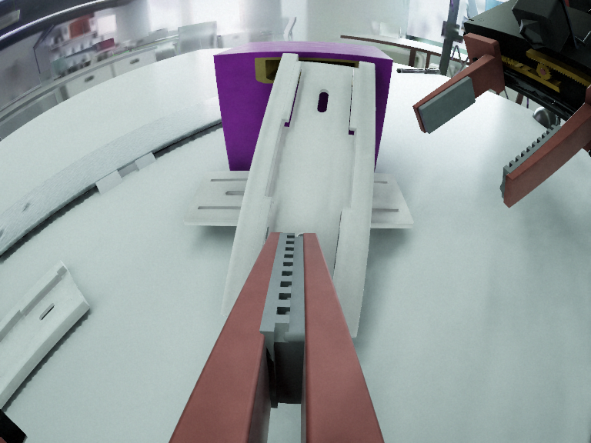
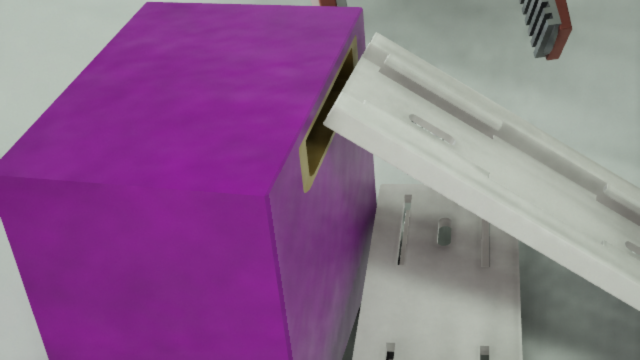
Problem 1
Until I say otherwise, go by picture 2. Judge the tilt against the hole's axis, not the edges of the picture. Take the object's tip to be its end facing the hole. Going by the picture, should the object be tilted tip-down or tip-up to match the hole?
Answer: tip-down

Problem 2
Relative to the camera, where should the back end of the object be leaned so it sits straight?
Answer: Toward the camera

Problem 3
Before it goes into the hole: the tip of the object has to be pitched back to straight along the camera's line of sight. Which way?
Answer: Away from the lens

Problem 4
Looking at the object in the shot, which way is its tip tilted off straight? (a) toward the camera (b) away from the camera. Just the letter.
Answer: a

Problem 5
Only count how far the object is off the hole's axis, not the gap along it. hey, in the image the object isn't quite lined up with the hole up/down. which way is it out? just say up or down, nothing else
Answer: up

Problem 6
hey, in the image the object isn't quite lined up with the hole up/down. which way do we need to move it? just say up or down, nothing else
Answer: down

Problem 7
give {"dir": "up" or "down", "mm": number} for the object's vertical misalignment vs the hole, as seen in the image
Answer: {"dir": "up", "mm": 8.4}

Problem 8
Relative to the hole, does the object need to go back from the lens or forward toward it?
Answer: Forward toward the lens, 3.5 mm.

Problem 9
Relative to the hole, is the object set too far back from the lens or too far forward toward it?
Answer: Too far back from the lens, 3.5 mm.
